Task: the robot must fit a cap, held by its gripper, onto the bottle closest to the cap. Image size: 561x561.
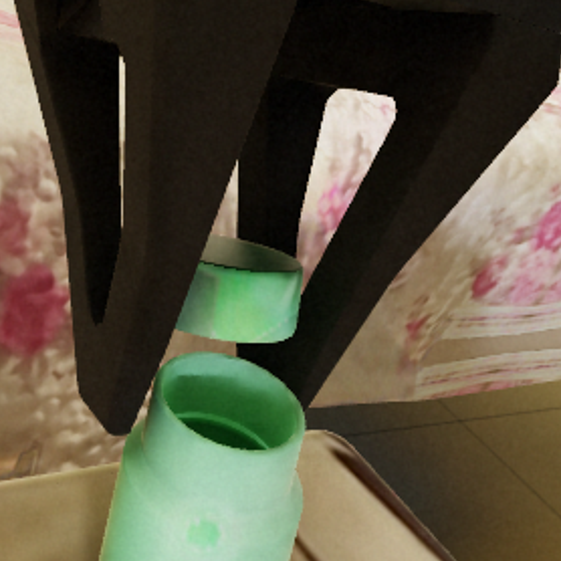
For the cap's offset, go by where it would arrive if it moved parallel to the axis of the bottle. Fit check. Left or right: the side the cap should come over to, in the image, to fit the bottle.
Right
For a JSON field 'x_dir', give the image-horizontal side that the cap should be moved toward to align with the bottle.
right
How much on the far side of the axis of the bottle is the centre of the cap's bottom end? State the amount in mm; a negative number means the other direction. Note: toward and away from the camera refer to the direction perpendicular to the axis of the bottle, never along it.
8.1
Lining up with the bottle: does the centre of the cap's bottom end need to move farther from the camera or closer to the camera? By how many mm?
Closer, 8.1 mm
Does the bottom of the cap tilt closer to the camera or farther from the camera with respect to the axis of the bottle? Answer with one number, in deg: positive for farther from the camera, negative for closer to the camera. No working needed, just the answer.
-15
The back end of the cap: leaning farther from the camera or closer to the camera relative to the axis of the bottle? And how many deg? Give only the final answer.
Farther, 15°
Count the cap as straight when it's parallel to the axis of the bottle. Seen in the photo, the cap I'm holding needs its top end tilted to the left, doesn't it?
No
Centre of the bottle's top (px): [229, 397]
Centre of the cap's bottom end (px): [208, 313]
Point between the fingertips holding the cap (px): [187, 416]
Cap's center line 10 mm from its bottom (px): [217, 253]
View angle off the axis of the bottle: 57°
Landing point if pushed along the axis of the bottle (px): [198, 357]
